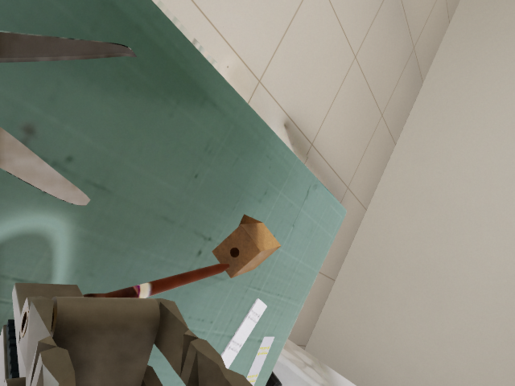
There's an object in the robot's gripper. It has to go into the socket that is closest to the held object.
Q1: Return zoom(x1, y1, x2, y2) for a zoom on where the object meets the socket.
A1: zoom(170, 230, 270, 330)
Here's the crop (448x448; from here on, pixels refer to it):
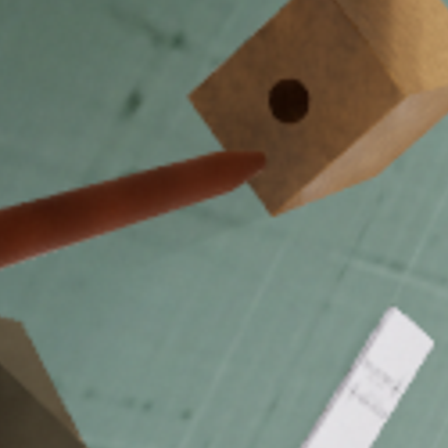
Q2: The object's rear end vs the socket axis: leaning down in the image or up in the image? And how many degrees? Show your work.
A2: Leading end at [257, 161]
50 mm back along its center line: [92, 213]
If it were straight, that would be at [89, 214]
The difference has a component of 0.4 px down in the image
At about 7.63 px/mm, that's 0.4 / 7.63 = 0.1 mm
Its rear end leans asin(0.1 / 50) = 0° that way
Answer: 0 degrees
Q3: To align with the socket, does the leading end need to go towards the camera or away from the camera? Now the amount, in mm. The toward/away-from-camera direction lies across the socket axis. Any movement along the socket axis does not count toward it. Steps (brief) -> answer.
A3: Leading end at [257, 161], socket at [289, 101]
Gap along the axis ≈ 10.8 mm
Pushed straight in, it lands at [285, 152]
Its miss has a component of 16.0 px away from the camera
Scale that way ≈ 5.31 px/mm
Offset = 16.0 / 5.31 = 3.0 mm
Answer: Towards, 3.0 mm
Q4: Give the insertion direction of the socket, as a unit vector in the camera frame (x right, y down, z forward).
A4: [0.37, 0.05, 0.93]
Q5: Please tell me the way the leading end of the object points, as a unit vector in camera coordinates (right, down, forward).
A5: [0.36, 0.05, 0.93]
